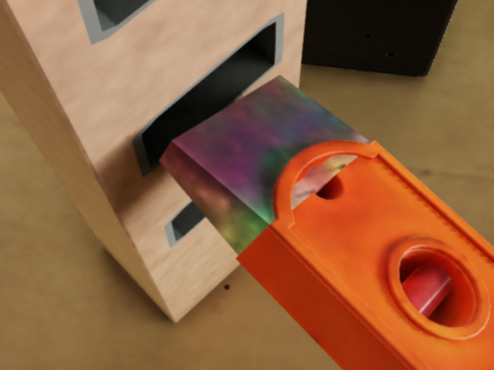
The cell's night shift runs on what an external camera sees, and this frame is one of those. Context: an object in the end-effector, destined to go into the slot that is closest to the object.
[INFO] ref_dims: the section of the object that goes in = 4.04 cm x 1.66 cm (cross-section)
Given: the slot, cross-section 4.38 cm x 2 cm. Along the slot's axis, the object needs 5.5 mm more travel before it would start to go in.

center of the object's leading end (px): [219, 112]
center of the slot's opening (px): [211, 96]
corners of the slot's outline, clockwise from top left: [138, 133], [276, 17], [274, 64], [151, 170]
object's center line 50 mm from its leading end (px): [374, 262]
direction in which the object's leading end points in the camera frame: [-0.67, -0.69, 0.26]
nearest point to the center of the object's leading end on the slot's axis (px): [227, 110]
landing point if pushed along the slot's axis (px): [204, 98]
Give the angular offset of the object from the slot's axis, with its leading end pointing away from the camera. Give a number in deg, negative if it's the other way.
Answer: -4.5
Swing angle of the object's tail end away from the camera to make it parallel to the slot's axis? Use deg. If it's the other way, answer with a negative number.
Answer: -4.5
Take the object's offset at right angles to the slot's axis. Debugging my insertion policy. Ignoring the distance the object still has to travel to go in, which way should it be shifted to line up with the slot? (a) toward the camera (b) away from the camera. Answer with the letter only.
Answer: b
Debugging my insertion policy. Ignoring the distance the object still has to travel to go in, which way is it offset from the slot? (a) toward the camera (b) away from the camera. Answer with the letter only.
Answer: a
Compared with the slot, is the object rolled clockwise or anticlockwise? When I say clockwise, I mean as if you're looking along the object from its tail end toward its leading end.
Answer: clockwise
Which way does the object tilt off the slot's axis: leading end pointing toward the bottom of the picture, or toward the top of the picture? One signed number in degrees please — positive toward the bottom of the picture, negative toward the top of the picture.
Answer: -1.7
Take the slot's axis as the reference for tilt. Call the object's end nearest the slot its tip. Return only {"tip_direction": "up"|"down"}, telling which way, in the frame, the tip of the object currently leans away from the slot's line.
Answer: {"tip_direction": "up"}
